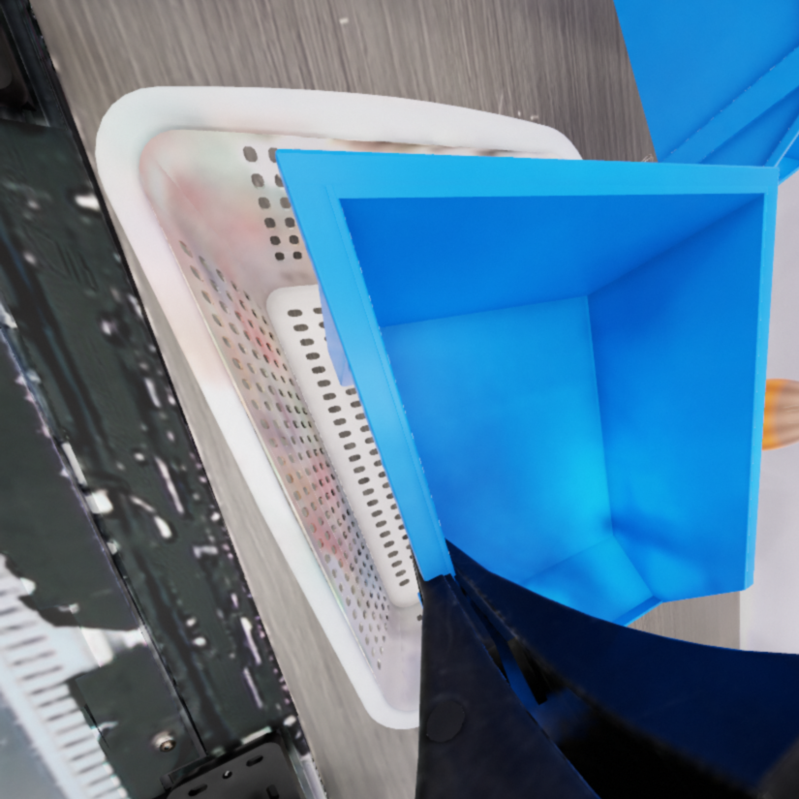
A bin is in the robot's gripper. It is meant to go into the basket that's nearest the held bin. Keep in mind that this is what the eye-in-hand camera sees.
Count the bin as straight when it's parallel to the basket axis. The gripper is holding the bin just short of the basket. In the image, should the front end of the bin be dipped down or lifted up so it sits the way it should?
down
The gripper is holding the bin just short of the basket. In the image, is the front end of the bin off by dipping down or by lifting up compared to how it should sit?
up
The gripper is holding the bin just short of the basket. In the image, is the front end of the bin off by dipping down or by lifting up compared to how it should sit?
up
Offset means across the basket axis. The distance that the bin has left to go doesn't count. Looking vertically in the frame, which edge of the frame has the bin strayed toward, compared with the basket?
The bottom edge
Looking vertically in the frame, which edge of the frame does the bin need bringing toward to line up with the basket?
The top edge
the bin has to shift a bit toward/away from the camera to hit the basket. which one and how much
toward, 10.6 mm
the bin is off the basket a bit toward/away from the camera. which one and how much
away, 10.6 mm
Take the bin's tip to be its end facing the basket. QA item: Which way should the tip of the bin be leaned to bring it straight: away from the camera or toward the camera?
The tip should be leaned 2° toward the camera.
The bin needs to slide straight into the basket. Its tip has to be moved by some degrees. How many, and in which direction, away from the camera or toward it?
2 degrees, toward the camera.
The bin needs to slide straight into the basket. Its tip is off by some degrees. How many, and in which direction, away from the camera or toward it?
2 degrees, away from the camera.
